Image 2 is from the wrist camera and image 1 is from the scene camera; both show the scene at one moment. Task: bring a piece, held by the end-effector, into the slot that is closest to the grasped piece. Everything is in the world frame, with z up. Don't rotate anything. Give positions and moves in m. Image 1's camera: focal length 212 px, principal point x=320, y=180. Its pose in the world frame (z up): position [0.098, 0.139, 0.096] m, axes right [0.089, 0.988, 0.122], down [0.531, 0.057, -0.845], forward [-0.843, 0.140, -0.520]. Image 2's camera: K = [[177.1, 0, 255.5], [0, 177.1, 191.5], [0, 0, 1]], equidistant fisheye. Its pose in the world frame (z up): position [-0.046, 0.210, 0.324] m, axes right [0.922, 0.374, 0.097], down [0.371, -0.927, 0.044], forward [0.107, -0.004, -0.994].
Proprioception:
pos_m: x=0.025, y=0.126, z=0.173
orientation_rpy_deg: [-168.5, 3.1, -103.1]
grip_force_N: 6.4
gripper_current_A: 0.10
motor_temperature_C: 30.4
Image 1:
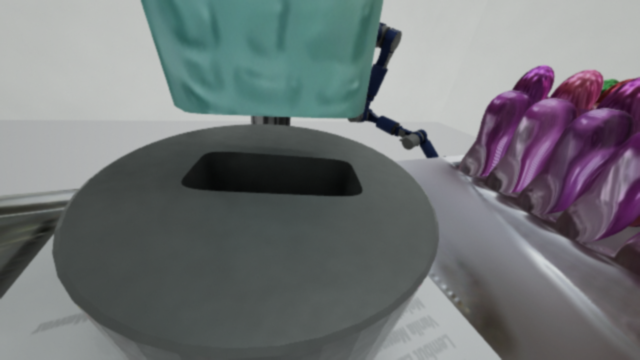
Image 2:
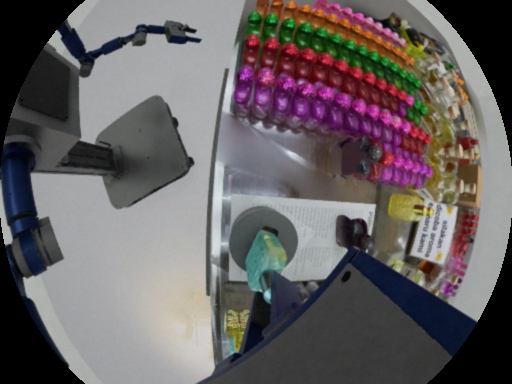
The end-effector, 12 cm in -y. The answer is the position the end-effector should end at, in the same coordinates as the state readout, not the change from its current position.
x=0.025, y=0.006, z=0.173
